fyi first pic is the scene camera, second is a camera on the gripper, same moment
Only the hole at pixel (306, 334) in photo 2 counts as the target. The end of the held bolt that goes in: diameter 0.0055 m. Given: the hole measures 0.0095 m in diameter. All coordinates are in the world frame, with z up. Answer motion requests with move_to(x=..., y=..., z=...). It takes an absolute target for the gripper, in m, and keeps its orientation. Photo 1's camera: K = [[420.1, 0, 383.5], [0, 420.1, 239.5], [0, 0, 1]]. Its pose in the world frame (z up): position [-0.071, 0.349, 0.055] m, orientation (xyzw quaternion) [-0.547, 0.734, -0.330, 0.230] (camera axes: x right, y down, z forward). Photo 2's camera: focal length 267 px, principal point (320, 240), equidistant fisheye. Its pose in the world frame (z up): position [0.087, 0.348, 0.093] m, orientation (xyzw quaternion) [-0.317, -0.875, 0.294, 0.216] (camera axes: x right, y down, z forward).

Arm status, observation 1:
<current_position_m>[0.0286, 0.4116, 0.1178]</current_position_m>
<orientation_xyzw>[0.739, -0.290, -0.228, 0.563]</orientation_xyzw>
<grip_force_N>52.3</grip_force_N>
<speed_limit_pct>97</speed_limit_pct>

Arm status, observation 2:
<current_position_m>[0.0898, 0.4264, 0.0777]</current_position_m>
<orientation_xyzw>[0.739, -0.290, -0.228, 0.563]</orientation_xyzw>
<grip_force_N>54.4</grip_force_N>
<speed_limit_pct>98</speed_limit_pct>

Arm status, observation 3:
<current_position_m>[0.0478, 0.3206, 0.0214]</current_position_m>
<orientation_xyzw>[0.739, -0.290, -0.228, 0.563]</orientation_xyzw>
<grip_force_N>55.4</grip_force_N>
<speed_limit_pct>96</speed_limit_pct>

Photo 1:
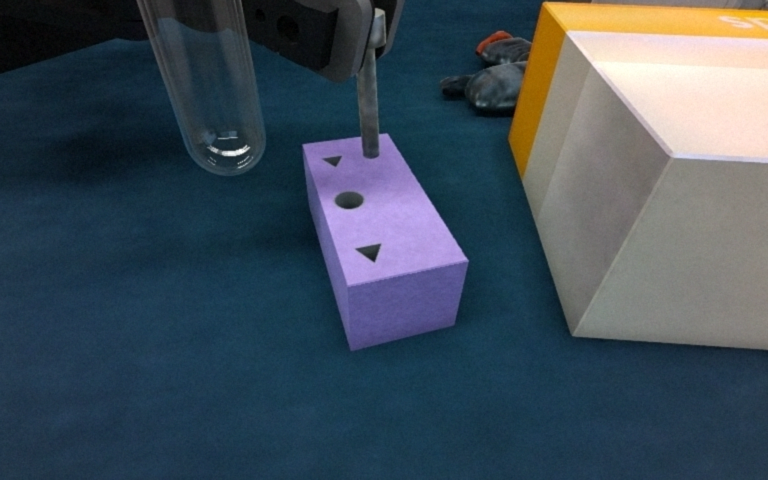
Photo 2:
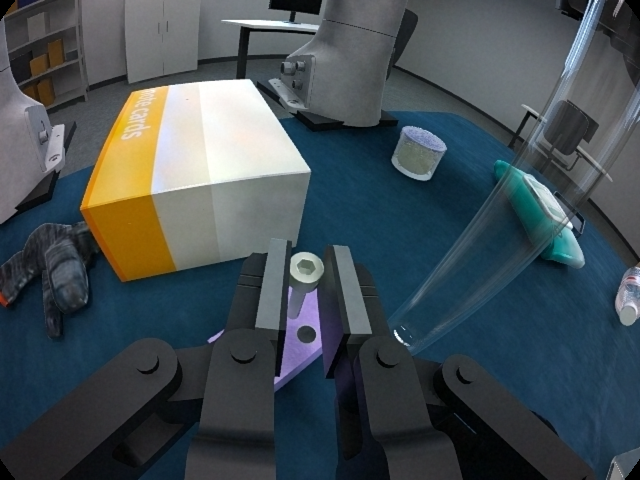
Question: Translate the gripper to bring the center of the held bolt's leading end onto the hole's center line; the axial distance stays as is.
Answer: move_to(x=0.0443, y=0.3293, z=0.0214)

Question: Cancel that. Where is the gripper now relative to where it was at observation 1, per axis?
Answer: [0.0192, -0.0910, -0.0964]

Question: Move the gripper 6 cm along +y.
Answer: move_to(x=0.0478, y=0.3806, z=0.0214)
